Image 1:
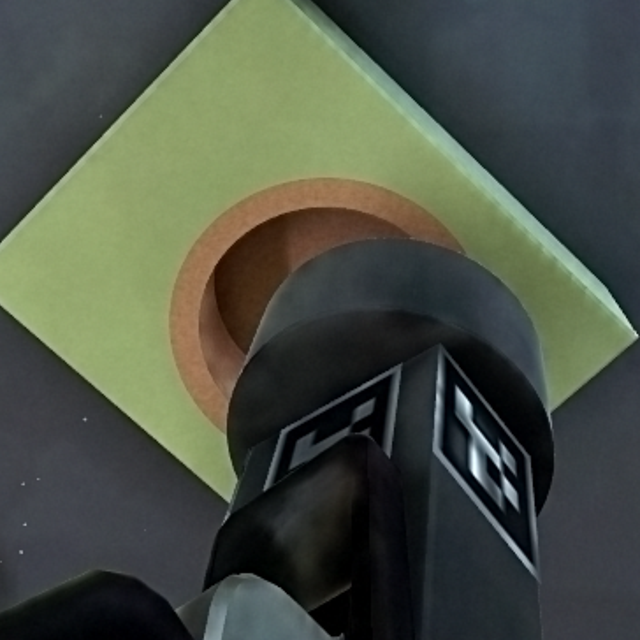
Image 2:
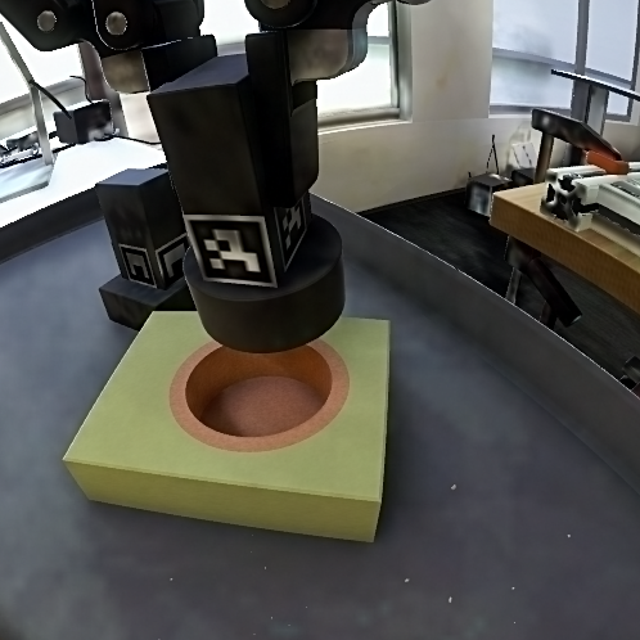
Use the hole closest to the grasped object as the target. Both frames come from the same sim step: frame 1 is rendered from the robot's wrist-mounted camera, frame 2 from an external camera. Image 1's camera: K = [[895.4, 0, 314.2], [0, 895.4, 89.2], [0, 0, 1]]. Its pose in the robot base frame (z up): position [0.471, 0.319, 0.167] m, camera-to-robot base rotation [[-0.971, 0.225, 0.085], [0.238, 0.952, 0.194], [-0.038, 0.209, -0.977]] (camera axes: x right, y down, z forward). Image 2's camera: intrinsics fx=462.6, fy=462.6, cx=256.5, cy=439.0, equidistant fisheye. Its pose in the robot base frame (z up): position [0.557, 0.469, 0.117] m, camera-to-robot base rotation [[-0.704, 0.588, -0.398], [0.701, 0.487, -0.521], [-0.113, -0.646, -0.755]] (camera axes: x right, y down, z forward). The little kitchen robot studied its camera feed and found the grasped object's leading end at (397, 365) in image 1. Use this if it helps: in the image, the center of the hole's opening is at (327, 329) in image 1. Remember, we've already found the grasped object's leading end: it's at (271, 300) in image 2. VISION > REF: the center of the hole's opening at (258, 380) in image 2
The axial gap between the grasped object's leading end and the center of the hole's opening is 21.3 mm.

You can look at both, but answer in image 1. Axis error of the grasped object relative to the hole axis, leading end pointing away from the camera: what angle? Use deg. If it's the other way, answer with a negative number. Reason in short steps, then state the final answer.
Leading end at (397, 365)
10 mm back along its center line: (391, 408)
If it were straight, that would be at (400, 402)
The difference has a component of 6.2 px away from the camera
At about 6.64 px/mm, that's 6.2 / 6.64 = 0.9 mm
Its rear end leans asin(0.9 / 10) = 5° that way, so its leading end points towards the camera
Answer: -5

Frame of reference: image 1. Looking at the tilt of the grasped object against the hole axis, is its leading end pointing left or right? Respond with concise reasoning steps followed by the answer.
Leading end at (397, 365)
10 mm back along its center line: (391, 408)
If it were straight, that would be at (400, 402)
The difference has a component of 9.4 px left
At about 7.36 px/mm, that's 9.4 / 7.36 = 1.3 mm
Its rear end leans asin(1.3 / 10) = 7° that way, so its leading end points right
Answer: Right

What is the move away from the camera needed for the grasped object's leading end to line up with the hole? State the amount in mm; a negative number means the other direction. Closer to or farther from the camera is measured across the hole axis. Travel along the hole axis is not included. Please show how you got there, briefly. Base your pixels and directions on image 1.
Image 1: leading end at (397, 365), hole at (327, 329)
Image 2: leading end at (271, 300), hole at (258, 380)
Let g be the gap along the axis, d the offset away from image 1's camera, and s the offset to the right in image 1
s ≈ 10.9 mm
In image 1 it looks 4.4 mm out along the axis: 0.46 g + 0.89 d - 0.07 s = 4.4
In image 2 it looks 22.3 mm out along the axis: 0.74 g - 0.59 d + 0.31 s = 22.3
Solving: g = 21.4 mm, d = -5.3 mm
Answer: 5.3

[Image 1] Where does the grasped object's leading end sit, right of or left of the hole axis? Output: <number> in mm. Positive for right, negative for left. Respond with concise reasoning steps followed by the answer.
Leading end at (397, 365), hole at (327, 329)
Gap along the axis ≈ 21.3 mm
Pushed straight in, it lands at (390, 301)
Its miss has a component of 63.9 px right
Scale that way ≈ 5.85 px/mm
Offset = 63.9 / 5.85 = 10.9 mm
Answer: 10.9
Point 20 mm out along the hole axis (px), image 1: (323, 392)
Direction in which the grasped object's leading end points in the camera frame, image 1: [0.16, -0.30, 0.94]
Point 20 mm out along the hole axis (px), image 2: (249, 326)
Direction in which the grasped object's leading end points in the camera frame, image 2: [0.17, 0.52, 0.84]
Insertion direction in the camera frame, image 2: [0.11, 0.65, 0.76]
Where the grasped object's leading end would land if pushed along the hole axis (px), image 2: (278, 357)

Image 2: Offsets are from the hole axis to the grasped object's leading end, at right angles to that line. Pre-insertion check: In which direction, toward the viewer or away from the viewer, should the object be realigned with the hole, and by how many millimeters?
Toward the viewer, 9.8 mm

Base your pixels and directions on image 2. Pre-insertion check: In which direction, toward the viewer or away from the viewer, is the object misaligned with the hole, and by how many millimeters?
Away from the viewer, 9.8 mm
